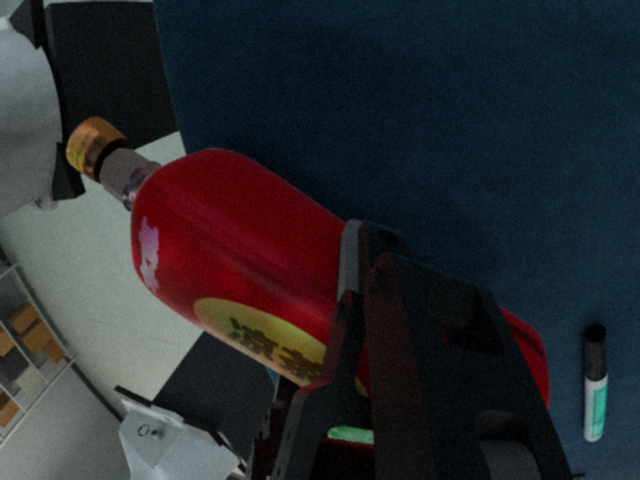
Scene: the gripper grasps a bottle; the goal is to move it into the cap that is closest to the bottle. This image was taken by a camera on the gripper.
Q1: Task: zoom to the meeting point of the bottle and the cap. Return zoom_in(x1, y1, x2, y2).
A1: zoom_in(20, 100, 200, 280)
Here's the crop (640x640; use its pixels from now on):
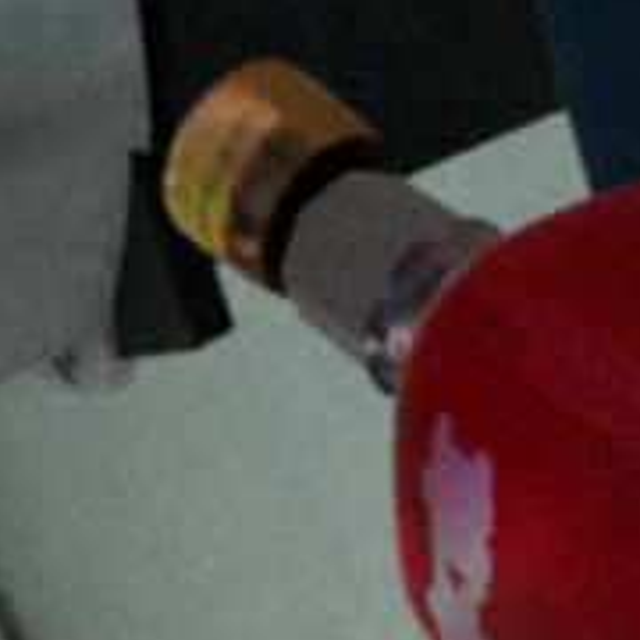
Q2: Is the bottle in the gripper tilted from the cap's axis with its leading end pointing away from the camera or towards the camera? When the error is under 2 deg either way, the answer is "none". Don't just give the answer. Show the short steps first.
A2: If it were straight, the bottle would be seen about 56° from end-on
It's seen about 46° from end-on
Its tail end leans 56 - 46 = 10° towards the camera, so its leading end points away from the camera
Answer: Away
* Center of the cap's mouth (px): [328, 217]
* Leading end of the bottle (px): [347, 245]
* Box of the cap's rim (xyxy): [263, 138, 389, 294]
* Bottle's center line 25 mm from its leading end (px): [451, 320]
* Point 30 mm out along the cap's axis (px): [464, 319]
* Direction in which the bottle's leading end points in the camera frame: [-0.85, -0.51, 0.13]
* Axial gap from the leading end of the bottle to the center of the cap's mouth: 6.3 mm
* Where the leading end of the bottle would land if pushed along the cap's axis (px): [321, 225]
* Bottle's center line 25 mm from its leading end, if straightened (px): [463, 332]
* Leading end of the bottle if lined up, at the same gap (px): [354, 237]
